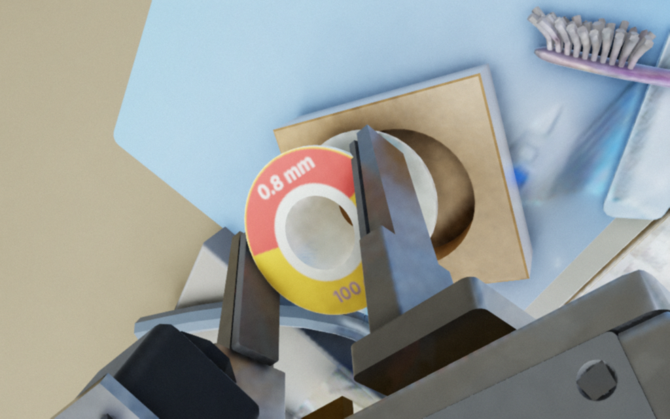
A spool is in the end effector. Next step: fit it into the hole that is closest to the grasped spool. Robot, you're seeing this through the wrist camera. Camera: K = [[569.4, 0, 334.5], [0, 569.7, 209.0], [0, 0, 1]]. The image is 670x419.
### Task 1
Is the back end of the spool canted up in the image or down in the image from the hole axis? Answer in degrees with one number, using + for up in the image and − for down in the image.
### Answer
6

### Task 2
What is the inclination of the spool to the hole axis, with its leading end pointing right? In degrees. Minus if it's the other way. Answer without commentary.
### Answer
3

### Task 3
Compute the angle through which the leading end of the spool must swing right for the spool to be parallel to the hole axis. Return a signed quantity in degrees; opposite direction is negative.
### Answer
-3

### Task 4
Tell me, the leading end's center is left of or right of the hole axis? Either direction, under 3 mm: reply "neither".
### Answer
Left

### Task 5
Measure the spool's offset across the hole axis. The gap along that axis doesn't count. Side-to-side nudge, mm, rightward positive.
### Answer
10.5 mm
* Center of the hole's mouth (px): (400, 200)
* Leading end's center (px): (366, 202)
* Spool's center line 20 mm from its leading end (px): (343, 217)
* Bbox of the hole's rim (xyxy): [332, 129, 474, 266]
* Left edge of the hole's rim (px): (332, 191)
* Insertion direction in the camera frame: [0.35, -0.36, 0.87]
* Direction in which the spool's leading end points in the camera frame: [0.40, -0.24, 0.88]
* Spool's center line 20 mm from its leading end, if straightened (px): (347, 224)
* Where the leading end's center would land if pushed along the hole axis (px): (371, 196)
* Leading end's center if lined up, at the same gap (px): (395, 206)
